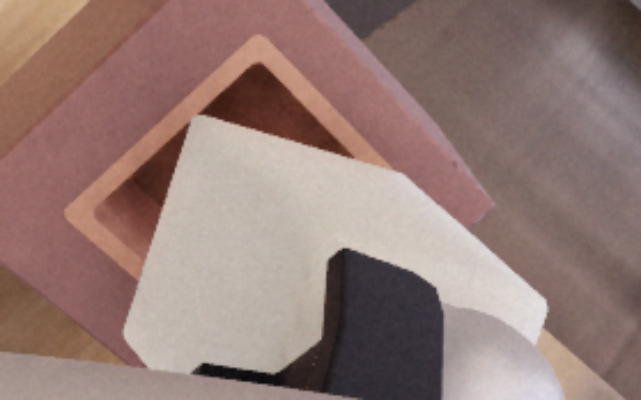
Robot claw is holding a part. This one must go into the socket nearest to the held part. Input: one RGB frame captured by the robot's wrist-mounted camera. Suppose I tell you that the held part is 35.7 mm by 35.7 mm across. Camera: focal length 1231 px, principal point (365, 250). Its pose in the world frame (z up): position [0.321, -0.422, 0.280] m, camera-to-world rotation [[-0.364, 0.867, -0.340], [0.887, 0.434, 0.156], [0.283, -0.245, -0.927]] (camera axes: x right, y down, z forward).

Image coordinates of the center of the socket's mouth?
(251, 211)
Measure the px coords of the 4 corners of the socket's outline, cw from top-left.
(88, 214), (257, 57), (406, 209), (246, 349)
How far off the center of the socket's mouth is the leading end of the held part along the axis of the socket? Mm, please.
14.7 mm
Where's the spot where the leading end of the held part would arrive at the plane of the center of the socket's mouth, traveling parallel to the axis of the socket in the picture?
(252, 212)
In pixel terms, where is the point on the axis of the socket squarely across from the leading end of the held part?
(262, 250)
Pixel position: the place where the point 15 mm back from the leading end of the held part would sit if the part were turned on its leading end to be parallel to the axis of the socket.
(277, 297)
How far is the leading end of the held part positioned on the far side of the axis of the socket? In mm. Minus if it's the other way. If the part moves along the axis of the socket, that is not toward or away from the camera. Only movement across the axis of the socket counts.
+0.2
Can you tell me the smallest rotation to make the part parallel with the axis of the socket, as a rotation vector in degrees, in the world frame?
[2, 11, -5]
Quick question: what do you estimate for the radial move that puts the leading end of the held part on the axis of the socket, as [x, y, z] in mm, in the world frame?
[0.0, -0.2, 0.1]
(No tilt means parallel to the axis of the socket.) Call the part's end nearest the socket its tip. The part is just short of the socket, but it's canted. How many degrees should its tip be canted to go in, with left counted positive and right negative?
-11°
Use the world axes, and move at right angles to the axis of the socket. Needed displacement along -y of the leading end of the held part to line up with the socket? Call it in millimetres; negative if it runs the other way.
+0.2
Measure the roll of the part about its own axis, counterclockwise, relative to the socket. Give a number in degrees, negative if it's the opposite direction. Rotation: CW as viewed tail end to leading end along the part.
+27
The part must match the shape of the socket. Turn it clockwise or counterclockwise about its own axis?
clockwise
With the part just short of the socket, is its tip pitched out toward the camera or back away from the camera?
Back away from the camera
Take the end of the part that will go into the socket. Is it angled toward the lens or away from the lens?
Away from the lens
